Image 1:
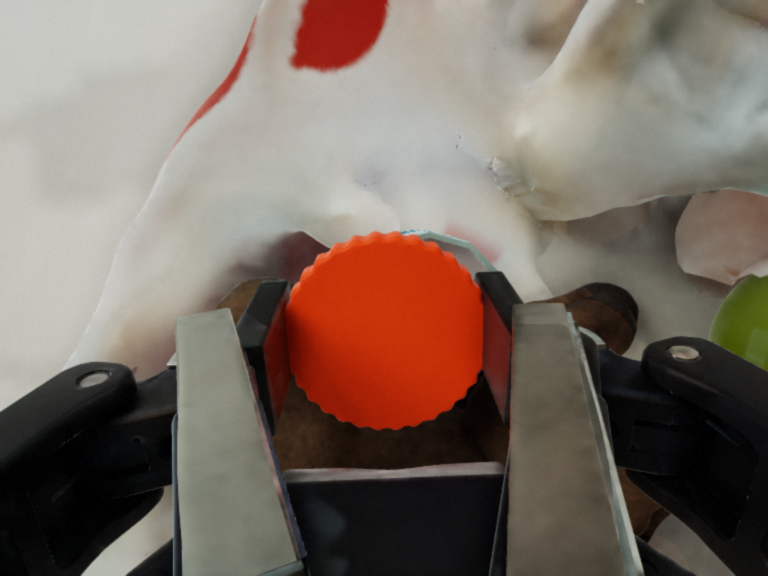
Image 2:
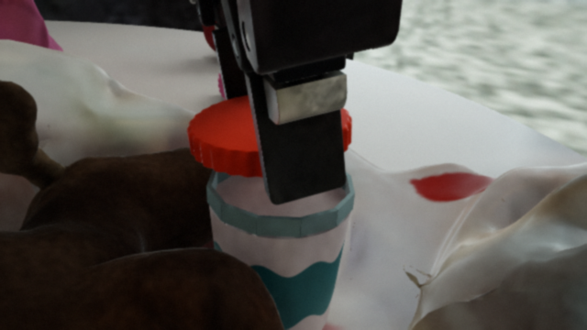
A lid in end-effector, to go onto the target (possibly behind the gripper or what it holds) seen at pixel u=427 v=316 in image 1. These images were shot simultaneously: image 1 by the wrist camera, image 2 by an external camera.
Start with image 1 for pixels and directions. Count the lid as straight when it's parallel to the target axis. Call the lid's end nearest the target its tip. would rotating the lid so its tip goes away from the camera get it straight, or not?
yes
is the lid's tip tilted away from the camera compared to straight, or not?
no
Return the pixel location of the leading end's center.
[385, 328]
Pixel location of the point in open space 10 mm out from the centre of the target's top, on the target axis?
[431, 325]
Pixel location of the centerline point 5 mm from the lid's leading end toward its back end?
[386, 336]
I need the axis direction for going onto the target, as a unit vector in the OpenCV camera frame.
[-0.02, -0.20, 0.98]
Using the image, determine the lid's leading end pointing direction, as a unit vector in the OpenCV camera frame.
[-0.02, -0.30, 0.95]
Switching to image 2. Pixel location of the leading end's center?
[271, 140]
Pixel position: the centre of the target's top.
[281, 180]
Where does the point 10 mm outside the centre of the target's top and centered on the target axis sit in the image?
[283, 150]
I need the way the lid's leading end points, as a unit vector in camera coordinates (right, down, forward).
[0.04, 0.89, 0.46]
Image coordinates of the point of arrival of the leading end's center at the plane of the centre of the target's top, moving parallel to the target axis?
[270, 164]
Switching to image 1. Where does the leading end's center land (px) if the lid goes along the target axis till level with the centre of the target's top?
[385, 319]
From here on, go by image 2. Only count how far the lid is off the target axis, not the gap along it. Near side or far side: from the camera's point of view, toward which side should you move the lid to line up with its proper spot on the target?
Near side
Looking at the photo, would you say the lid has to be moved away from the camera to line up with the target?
No
